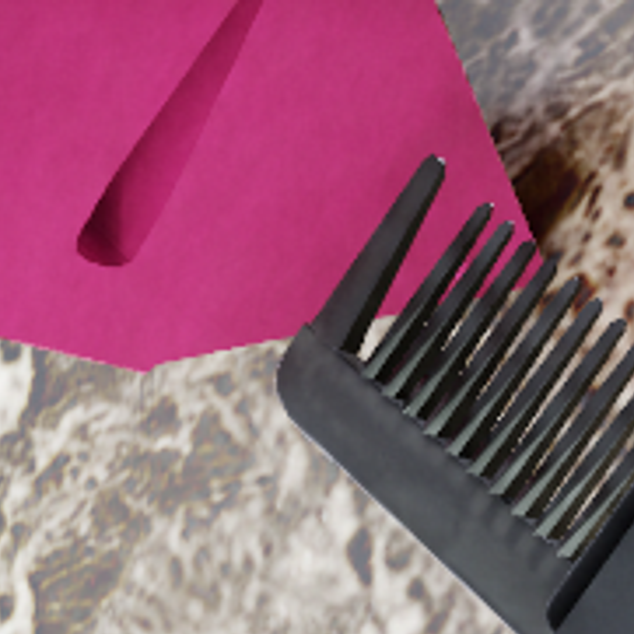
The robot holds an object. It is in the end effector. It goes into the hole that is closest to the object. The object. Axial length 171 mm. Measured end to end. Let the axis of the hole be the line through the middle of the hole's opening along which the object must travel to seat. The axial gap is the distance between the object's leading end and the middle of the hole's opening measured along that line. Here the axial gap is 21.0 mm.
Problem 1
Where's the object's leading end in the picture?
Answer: (350, 274)
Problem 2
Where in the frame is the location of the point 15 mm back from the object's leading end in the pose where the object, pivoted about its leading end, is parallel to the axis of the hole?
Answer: (466, 372)
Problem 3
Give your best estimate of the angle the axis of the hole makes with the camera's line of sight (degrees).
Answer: 48°
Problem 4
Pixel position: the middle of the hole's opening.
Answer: (178, 124)
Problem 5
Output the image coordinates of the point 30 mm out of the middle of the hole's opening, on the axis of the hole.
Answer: (397, 311)
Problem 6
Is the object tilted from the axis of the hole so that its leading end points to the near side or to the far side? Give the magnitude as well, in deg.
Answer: Near side, 1°
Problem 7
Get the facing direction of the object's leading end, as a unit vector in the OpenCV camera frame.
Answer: [-0.66, -0.63, 0.41]
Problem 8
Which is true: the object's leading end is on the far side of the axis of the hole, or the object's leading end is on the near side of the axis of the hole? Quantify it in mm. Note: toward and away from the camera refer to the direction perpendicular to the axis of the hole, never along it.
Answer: Far side, 4.5 mm
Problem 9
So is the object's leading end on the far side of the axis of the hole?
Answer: Yes
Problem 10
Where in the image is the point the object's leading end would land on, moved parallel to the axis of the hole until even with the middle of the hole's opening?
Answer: (203, 148)
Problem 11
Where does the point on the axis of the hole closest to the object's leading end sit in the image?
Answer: (328, 251)
